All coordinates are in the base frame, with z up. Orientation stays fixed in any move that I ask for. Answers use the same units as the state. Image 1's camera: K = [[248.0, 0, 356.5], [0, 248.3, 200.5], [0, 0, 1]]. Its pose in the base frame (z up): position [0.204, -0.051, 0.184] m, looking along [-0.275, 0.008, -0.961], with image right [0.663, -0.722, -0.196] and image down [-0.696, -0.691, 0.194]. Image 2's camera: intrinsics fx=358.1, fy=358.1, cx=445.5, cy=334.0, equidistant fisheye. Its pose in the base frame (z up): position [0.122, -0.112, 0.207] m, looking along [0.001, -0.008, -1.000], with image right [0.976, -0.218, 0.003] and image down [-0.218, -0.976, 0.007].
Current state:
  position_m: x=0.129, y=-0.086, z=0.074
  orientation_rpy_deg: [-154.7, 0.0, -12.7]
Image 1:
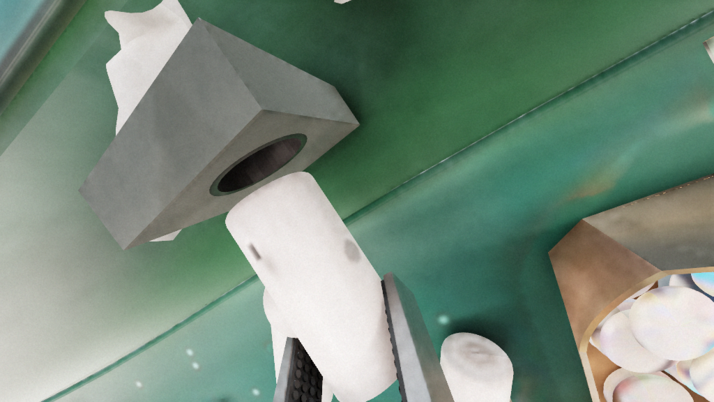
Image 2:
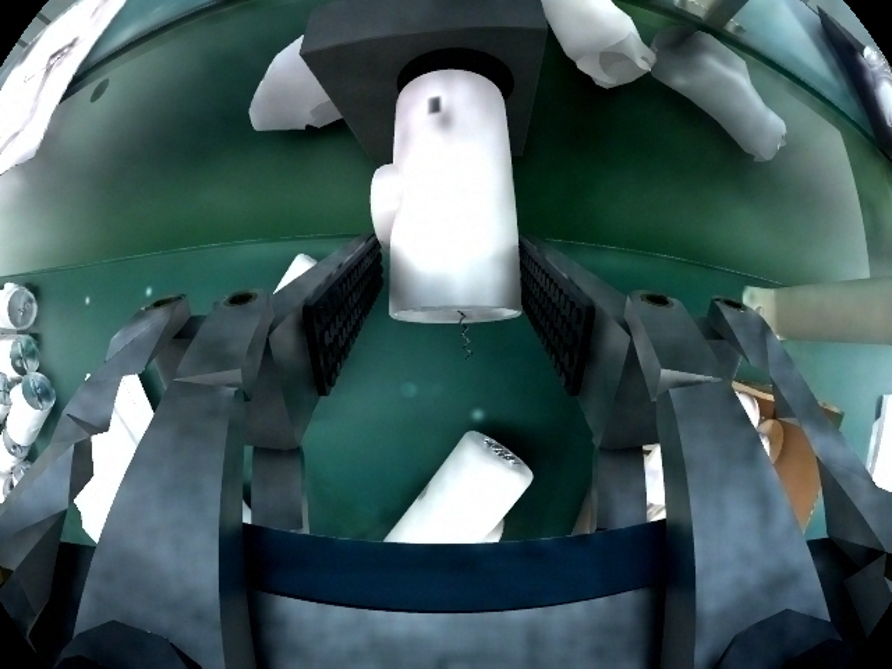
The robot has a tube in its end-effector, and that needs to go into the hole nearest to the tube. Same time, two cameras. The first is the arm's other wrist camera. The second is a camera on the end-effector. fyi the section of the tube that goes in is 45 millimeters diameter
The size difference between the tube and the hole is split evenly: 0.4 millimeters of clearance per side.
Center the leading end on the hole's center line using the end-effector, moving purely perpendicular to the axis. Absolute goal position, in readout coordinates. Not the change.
x=0.132, y=-0.087, z=0.067
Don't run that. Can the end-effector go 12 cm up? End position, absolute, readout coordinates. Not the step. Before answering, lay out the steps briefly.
Now at x=0.129, y=-0.086, z=0.074
Move by x=0.000, y=0.000, z=0.120
x: 0.129 + 0.000 = 0.129
y: -0.086 + 0.000 = -0.086
z: 0.074 + 0.120 = 0.194
=> x=0.129, y=-0.086, z=0.194
